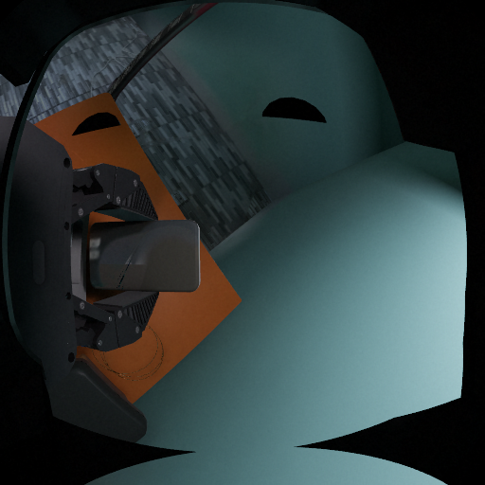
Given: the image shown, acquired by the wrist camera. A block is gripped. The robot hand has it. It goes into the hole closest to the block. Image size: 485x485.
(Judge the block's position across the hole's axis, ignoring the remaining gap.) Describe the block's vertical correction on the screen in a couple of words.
Move it up
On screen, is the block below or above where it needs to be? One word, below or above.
below
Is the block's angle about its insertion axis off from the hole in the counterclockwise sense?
Yes.
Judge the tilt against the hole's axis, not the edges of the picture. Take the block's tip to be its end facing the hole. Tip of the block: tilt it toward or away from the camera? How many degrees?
Toward, 9°
